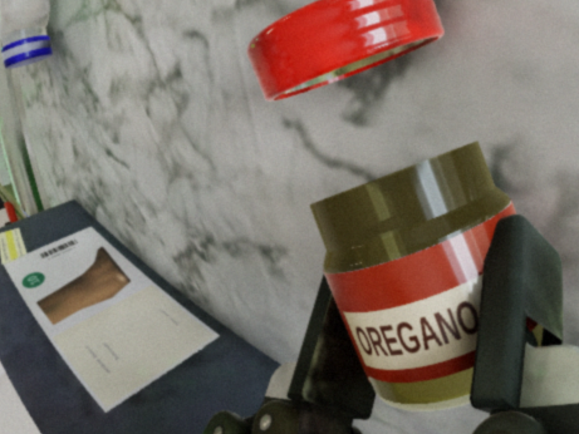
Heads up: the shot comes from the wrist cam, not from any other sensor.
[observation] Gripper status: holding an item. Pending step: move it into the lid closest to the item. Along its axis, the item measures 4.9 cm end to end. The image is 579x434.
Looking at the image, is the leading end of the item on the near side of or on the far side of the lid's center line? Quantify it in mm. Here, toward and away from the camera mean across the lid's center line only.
Can't tell exactly from this view: somewhere between 15.0 mm to the near side and 3.0 mm to the far side. A closer look or another angle would help.

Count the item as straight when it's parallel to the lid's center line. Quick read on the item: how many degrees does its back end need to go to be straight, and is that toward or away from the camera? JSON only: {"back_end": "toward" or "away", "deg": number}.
{"back_end": "away", "deg": 11}
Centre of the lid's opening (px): (355, 68)
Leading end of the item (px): (393, 173)
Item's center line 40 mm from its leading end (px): (454, 332)
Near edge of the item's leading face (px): (392, 171)
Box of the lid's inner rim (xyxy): [273, 35, 438, 99]
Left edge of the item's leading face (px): (310, 204)
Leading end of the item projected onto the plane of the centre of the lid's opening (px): (353, 67)
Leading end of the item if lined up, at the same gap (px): (394, 169)
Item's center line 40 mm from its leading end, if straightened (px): (449, 320)
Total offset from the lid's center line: 3.9 mm
